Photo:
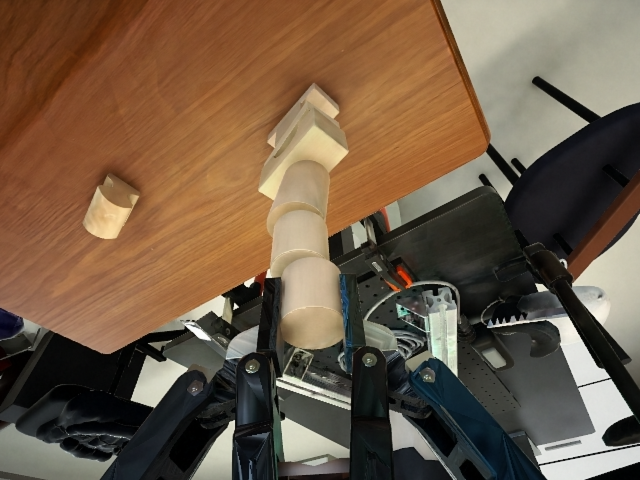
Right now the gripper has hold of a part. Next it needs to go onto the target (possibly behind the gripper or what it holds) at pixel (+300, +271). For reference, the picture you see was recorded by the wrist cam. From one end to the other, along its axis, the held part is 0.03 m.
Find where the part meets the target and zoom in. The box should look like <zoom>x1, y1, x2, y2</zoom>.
<zoom>230, 230, 360, 360</zoom>
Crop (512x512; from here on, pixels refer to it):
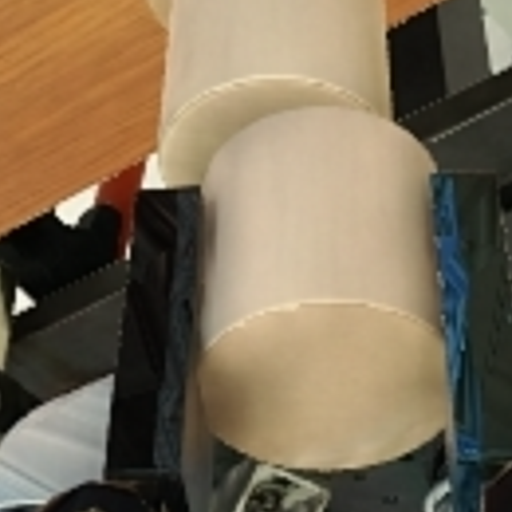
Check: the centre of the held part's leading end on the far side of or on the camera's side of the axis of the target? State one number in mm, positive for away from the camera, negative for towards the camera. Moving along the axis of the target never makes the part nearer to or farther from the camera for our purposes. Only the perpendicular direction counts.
3.3
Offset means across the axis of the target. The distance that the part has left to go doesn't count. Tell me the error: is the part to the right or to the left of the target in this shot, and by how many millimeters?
To the right, 5.4 millimeters
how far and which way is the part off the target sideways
5.4 mm right
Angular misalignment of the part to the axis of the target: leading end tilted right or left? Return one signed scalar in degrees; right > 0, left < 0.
0
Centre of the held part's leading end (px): x=321, y=192
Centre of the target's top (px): x=277, y=164
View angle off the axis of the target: 47°
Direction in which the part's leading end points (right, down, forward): [-0.03, -0.63, 0.78]
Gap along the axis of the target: 1.5 mm
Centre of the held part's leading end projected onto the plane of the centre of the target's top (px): x=321, y=182
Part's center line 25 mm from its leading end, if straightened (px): x=325, y=366
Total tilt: 3°
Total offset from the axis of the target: 6.3 mm
